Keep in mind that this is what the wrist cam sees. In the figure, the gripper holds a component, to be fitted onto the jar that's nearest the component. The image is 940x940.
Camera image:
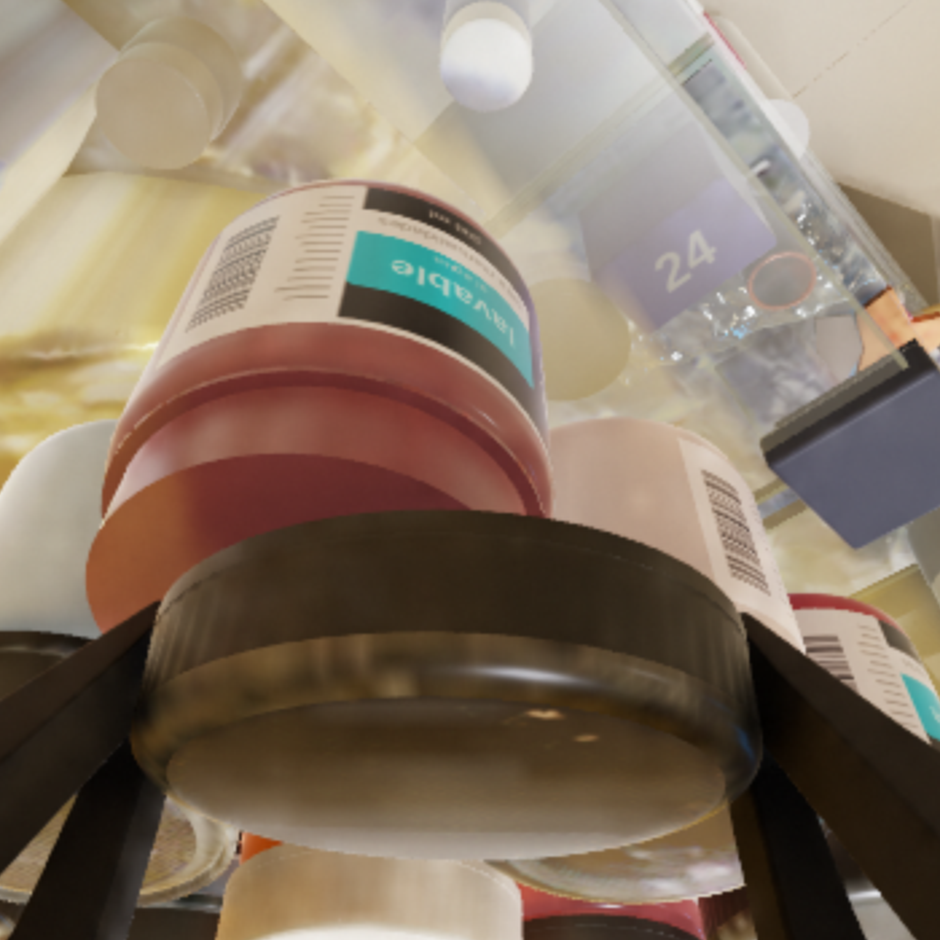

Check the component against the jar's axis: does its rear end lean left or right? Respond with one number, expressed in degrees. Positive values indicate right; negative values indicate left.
1

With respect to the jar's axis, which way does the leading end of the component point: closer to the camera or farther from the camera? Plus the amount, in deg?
Closer, 12°

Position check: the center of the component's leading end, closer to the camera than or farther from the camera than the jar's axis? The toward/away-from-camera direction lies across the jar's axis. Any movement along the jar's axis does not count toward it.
Closer
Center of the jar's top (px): [314, 617]
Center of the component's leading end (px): [451, 662]
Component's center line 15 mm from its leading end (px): [447, 793]
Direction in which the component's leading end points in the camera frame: [0.01, -0.77, 0.64]
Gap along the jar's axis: 12.6 mm
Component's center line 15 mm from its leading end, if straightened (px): [448, 782]
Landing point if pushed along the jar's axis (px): [454, 580]
